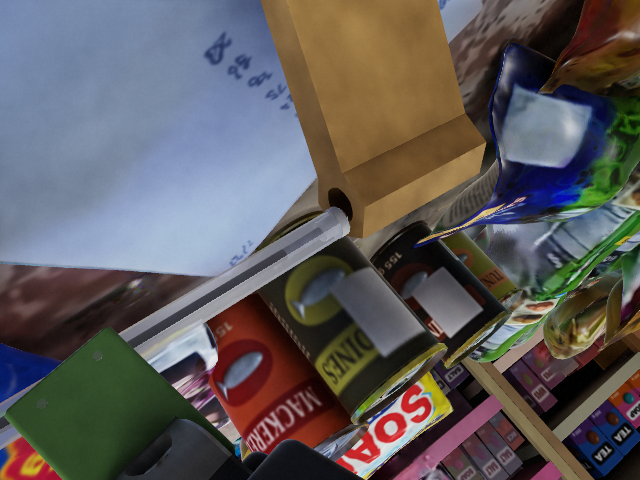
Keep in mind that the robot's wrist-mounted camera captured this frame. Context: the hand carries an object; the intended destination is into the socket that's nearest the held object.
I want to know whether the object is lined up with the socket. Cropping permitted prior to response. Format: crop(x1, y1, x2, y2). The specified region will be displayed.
crop(260, 130, 430, 300)
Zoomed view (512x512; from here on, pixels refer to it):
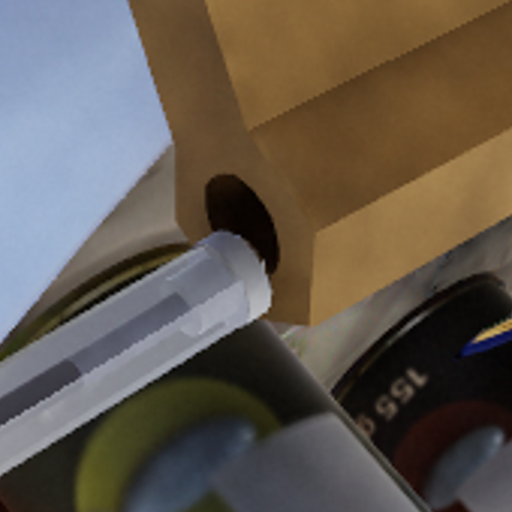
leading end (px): (245, 268)
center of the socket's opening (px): (241, 226)
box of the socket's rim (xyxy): [205, 173, 279, 278]
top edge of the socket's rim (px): (213, 174)
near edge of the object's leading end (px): (266, 258)
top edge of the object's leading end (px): (222, 228)
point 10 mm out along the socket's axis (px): (145, 276)
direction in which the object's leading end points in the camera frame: [0.76, -0.47, 0.44]
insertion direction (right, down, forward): [0.78, -0.43, 0.46]
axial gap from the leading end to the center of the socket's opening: 0.6 mm
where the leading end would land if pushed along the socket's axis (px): (251, 265)
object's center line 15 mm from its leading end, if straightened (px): (100, 347)
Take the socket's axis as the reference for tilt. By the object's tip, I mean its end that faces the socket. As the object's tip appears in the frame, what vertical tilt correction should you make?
Tip tilted down
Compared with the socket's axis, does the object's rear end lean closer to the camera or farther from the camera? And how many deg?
1° farther
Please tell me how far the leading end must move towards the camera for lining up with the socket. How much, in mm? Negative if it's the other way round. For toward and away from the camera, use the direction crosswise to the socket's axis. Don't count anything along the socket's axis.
1.6
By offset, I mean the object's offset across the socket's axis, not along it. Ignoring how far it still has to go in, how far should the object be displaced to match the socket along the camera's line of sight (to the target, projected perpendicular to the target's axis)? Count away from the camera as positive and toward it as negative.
-1.6 mm
